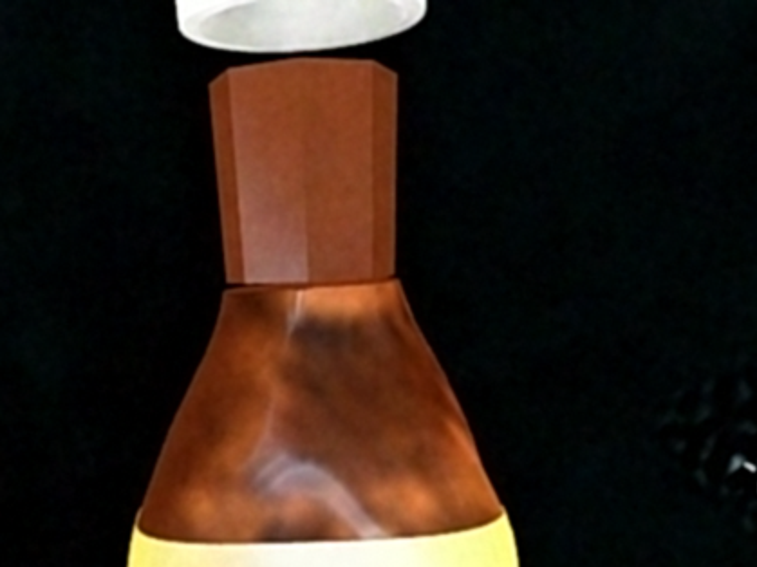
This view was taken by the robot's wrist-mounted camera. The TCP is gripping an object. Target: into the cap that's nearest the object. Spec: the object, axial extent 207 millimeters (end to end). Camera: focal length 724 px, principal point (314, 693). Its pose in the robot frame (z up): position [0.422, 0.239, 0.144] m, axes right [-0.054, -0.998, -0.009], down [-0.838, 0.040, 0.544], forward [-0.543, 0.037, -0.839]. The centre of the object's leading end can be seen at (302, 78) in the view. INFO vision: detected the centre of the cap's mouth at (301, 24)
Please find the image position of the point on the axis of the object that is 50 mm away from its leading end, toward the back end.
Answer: (318, 482)
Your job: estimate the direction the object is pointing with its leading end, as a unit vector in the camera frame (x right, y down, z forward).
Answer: [-0.04, -0.85, -0.52]
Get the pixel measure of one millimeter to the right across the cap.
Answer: 8.4
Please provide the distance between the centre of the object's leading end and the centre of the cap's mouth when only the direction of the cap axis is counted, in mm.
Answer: 4.8 mm
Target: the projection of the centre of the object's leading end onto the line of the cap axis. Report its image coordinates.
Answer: (304, 76)
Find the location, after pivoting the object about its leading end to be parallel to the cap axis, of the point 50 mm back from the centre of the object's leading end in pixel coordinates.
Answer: (321, 480)
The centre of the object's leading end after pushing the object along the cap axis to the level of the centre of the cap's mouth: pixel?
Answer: (299, 27)
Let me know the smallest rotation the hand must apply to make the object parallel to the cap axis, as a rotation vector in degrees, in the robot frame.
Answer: [0, -1, 1]
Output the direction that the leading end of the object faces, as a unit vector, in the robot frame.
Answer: [1.00, -0.01, -0.03]
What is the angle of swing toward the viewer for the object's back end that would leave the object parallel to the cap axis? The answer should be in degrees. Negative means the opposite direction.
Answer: -1
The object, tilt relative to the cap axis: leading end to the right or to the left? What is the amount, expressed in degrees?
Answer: right, 1 degree
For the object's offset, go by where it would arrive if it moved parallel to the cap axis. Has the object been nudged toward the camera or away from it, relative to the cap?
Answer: Away from it
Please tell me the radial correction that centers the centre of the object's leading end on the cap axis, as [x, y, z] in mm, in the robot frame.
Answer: [0.0, -0.3, 1.5]
